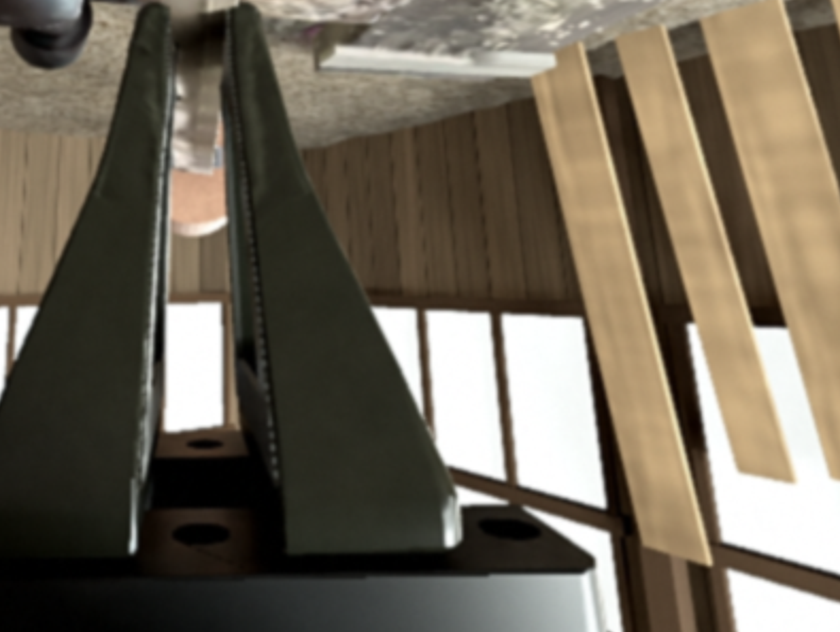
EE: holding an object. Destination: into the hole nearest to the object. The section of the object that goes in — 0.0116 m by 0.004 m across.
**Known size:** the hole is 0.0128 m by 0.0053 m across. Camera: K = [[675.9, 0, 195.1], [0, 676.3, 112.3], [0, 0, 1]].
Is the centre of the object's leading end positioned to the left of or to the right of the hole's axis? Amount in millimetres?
left, 0.4 mm
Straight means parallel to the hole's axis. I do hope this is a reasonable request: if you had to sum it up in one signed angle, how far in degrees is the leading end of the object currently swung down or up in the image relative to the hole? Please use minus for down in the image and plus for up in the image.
-9.6°
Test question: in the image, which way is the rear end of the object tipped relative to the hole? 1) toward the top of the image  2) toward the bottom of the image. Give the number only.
1
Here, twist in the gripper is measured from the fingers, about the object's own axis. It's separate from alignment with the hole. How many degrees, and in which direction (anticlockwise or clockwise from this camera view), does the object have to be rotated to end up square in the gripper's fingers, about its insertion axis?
7.2°, anticlockwise
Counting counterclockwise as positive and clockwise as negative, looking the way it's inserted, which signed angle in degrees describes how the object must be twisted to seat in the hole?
6.7°
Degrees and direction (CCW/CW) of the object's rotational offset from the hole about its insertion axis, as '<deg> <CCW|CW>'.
6.7 CW
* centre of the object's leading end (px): (193, 166)
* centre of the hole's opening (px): (195, 157)
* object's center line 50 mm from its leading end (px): (195, 91)
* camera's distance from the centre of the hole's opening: 19.3 cm
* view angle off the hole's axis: 10.0°
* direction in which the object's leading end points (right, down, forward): [-0.01, 0.40, 0.92]
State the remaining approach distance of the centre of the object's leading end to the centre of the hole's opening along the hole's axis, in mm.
Can't tell exactly from nearly end-on: probably 0 to 12 mm. A side view would help.
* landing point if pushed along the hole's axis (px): (193, 166)
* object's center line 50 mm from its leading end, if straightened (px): (199, 129)
